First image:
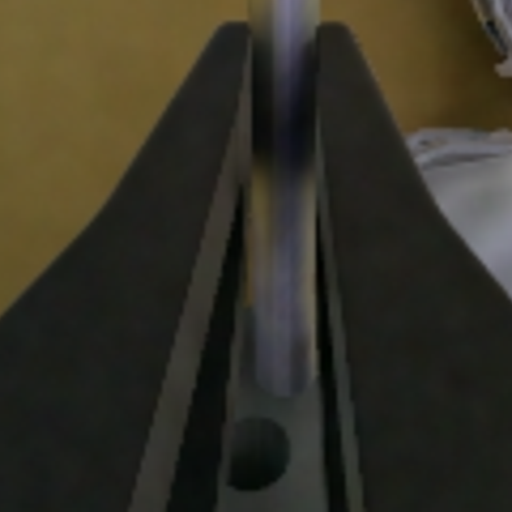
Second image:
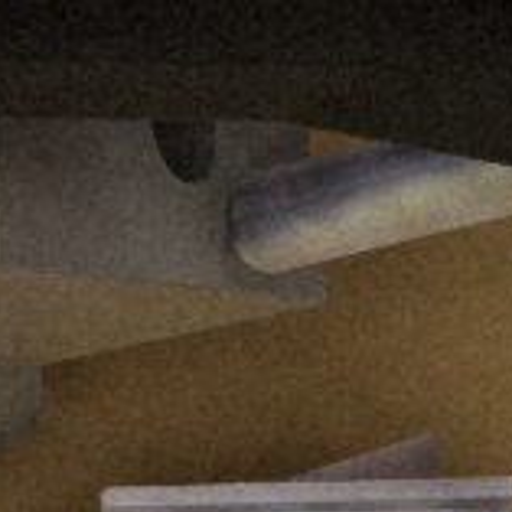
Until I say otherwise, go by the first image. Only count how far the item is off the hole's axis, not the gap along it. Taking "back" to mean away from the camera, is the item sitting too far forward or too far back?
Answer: too far back
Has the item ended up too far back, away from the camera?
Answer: Yes
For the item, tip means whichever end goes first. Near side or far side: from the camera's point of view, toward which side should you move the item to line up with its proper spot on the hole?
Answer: Near side
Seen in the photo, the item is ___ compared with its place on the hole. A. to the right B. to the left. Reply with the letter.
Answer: A
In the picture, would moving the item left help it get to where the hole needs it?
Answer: Yes
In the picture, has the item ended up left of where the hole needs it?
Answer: No
